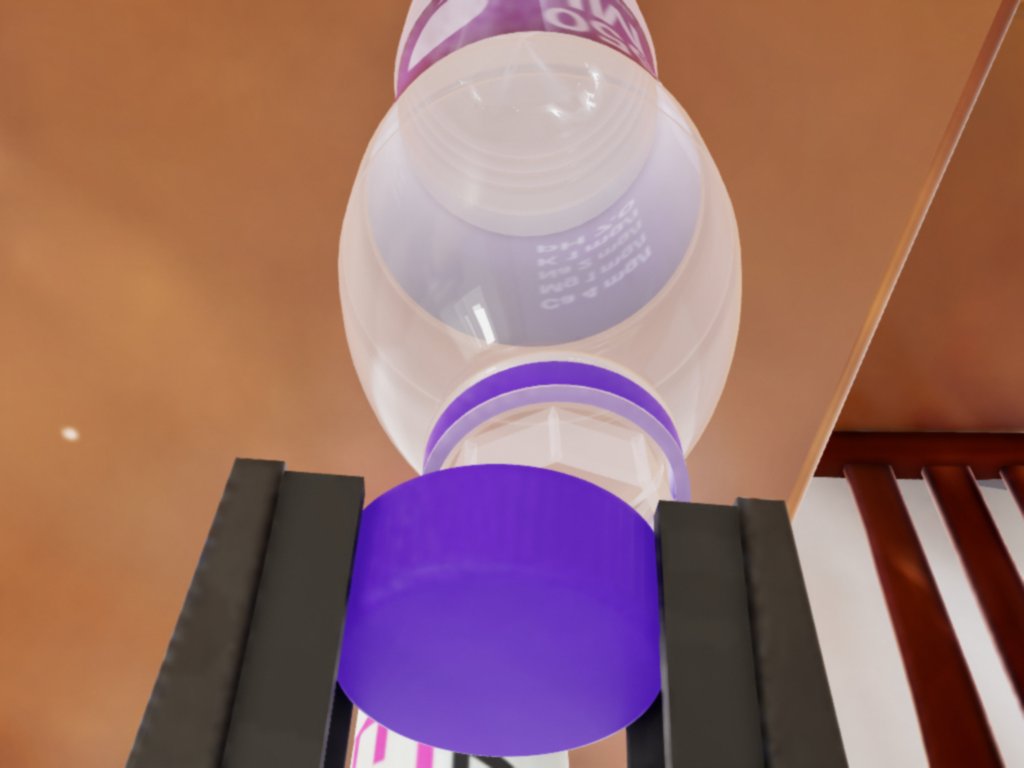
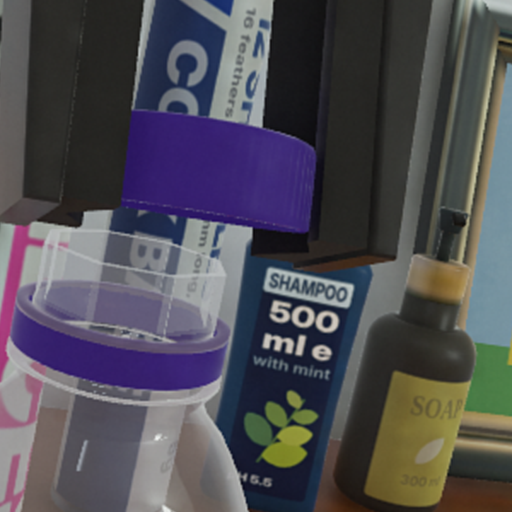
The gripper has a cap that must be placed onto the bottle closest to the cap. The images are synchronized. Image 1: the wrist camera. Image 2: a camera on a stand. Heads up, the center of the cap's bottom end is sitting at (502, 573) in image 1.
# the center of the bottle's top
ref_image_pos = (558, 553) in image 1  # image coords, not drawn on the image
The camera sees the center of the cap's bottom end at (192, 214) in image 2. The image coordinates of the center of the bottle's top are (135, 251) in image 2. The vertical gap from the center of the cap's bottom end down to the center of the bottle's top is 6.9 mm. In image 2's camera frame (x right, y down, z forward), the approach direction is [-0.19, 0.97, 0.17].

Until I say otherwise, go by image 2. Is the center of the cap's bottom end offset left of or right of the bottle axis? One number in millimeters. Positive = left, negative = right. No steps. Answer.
-6.9
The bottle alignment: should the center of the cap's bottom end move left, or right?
left
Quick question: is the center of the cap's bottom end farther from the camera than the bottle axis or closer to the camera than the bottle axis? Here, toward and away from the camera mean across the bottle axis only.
closer
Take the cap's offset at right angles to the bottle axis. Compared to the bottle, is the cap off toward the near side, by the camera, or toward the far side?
Toward the near side, 0.6 mm.
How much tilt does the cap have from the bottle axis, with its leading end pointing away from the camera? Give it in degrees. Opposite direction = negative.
-10
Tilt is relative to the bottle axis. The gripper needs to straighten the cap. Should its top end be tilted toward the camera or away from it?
toward
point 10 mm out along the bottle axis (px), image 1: (563, 619)
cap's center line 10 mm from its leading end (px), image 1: (498, 659)
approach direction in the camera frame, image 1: [-0.01, -0.53, 0.85]
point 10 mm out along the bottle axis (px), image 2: (149, 183)
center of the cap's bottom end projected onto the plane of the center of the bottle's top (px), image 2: (183, 261)
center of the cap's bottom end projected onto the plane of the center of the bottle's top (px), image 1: (502, 530)
